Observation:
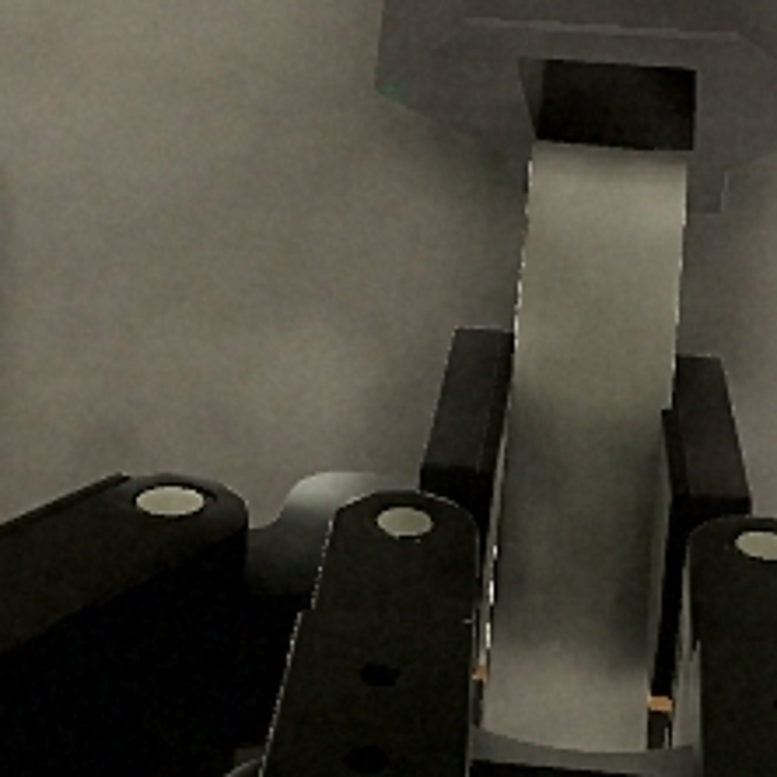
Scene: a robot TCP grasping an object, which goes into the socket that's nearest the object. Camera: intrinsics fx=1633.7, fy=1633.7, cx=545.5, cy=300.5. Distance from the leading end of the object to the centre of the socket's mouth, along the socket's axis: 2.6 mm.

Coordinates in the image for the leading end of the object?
[604, 168]
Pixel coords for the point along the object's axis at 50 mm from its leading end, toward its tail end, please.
[564, 637]
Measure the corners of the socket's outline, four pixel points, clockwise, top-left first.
[512, 56], [696, 68], [694, 151], [536, 141]
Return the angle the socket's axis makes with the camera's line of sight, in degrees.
72°
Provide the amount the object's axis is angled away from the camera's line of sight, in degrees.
75°
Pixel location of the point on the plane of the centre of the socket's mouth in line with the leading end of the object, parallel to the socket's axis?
[606, 145]
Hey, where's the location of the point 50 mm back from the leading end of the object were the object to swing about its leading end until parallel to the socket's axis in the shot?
[562, 637]
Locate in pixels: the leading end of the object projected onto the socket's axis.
[608, 132]
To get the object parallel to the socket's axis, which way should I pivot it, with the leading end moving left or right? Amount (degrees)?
0°
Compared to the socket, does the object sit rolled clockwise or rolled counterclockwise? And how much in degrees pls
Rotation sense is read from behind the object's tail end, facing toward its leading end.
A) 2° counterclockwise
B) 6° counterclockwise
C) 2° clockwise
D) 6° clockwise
D
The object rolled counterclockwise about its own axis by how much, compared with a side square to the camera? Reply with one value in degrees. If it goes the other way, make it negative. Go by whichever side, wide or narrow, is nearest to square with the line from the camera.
-3
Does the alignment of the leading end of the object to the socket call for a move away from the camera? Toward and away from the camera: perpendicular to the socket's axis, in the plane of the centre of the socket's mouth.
no
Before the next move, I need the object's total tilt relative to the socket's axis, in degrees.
1°
